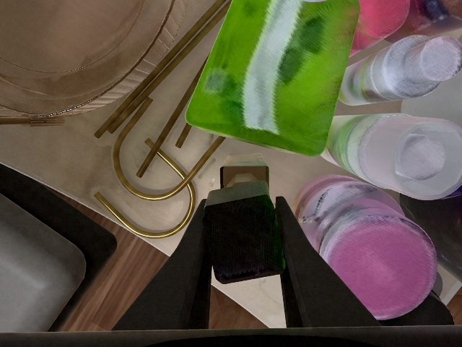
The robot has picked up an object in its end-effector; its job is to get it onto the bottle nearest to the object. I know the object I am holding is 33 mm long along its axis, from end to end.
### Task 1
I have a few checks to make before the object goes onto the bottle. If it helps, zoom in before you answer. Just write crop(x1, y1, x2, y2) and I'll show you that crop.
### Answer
crop(190, 130, 300, 240)
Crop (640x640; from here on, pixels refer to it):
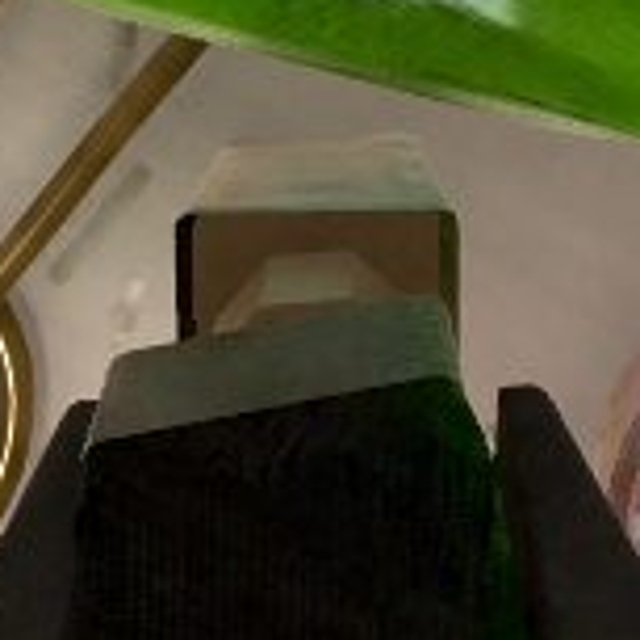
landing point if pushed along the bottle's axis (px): (313, 410)

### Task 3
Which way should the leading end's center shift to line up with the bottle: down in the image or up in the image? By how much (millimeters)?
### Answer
down, 0.3 mm

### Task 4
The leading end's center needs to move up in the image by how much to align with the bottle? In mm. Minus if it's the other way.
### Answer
-0.3

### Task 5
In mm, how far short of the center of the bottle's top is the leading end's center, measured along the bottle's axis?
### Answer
Unclear when looking along the axis: about 19 to 39 mm. A look from the side would help.
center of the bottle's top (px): (316, 412)
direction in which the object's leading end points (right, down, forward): [0.03, -0.15, 0.99]

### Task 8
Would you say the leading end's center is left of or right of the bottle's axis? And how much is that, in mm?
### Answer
left, 0.2 mm
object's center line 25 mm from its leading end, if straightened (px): (307, 617)
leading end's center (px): (310, 510)

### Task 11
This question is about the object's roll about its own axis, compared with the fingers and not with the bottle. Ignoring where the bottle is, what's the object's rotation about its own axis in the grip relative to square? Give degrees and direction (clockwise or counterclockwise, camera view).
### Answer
9° counterclockwise

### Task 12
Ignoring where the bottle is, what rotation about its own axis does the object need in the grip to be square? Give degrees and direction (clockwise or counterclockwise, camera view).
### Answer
9° clockwise
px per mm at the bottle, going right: 10.3
